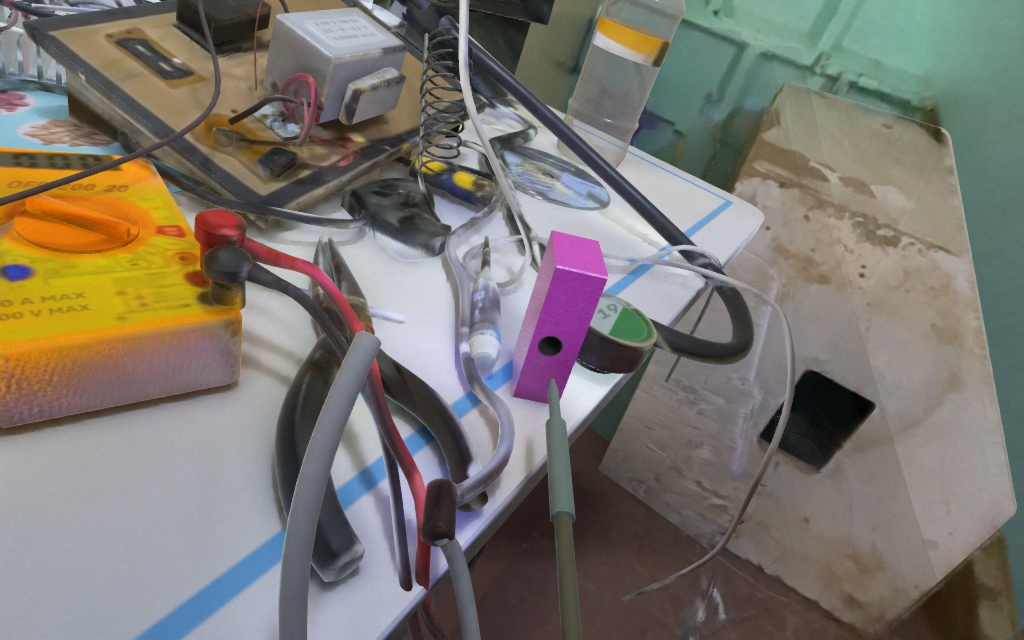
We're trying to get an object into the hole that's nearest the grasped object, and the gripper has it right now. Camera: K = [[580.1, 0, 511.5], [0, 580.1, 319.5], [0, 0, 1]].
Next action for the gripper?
Swing the object's back end 3 degrees away from the camera, pivoting on its leading end. Then guide it straight in.
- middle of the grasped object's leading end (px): (552, 379)
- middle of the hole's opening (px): (550, 346)
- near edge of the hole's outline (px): (549, 336)
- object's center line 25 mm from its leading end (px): (555, 420)
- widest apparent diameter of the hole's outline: 23 px
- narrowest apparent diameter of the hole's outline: 18 px
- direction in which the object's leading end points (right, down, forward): [0.02, -0.50, 0.87]
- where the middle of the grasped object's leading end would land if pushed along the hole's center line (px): (549, 346)
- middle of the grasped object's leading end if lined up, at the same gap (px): (553, 379)
